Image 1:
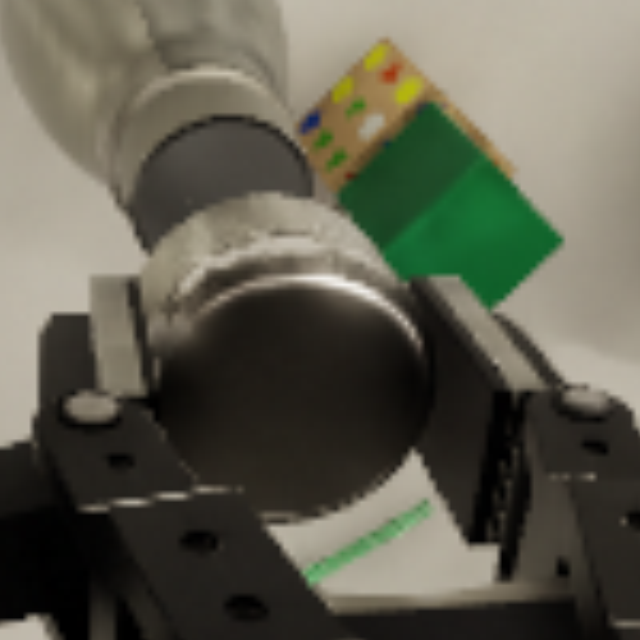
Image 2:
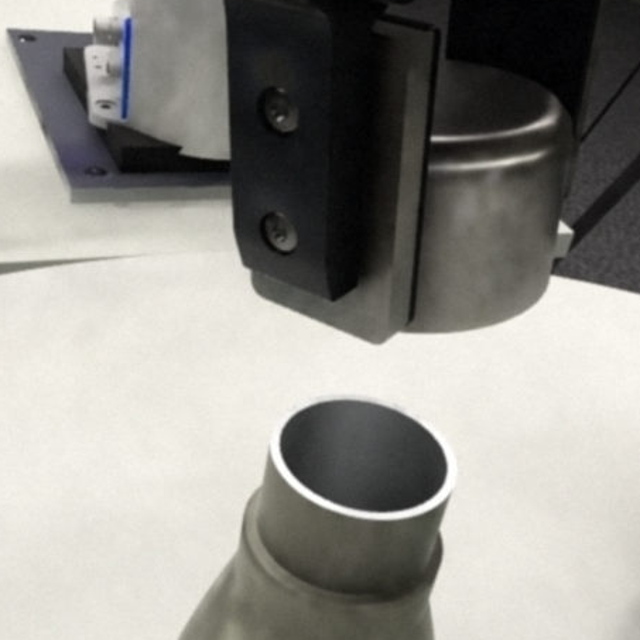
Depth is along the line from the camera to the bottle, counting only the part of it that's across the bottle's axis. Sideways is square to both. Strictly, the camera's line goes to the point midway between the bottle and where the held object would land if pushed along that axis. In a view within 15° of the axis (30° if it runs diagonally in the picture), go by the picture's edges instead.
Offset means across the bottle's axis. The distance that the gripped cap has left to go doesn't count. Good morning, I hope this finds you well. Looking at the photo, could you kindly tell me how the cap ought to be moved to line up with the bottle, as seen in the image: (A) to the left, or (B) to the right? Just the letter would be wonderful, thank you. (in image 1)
B

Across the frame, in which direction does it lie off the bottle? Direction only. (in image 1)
left

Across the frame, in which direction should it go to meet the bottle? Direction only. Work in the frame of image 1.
right

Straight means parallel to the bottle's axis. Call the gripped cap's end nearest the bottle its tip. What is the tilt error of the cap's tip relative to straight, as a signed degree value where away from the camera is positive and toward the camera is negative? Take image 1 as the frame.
+9°

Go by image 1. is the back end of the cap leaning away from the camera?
no

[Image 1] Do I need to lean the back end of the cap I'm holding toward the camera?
No.
